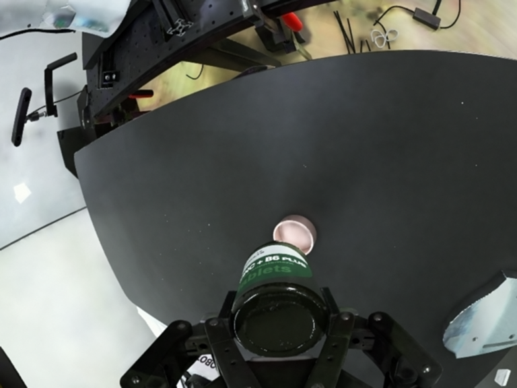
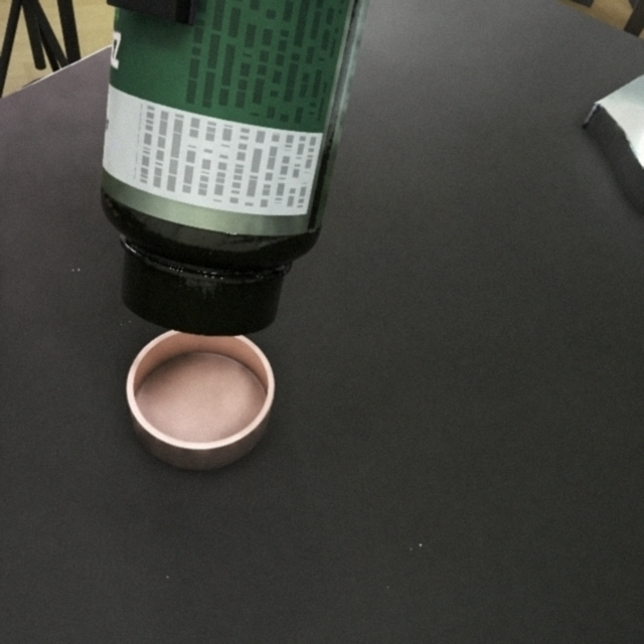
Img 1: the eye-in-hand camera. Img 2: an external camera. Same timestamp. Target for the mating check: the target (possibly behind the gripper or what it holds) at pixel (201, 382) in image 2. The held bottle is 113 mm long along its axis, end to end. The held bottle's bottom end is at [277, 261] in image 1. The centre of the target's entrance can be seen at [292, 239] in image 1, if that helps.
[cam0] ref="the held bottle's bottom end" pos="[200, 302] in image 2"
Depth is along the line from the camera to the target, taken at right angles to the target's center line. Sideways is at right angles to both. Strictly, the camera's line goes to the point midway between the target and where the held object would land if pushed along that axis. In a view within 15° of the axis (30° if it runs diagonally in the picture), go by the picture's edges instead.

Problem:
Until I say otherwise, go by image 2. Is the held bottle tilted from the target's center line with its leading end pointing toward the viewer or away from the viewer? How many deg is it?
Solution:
27.8 degrees toward
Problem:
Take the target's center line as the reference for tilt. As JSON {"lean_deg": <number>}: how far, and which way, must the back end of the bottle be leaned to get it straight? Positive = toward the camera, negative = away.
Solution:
{"lean_deg": 27.8}
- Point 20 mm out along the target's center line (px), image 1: [286, 248]
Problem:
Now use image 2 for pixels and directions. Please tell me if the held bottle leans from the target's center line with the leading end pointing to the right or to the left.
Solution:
Left
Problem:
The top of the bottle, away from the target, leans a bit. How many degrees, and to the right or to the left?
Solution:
7.5° to the right
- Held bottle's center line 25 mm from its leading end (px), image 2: [211, 225]
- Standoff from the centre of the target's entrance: 47 mm
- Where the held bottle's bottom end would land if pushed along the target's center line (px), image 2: [200, 383]
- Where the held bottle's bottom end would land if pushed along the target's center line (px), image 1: [292, 239]
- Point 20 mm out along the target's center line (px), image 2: [202, 351]
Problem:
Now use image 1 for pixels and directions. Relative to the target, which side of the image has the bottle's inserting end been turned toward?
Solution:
Left
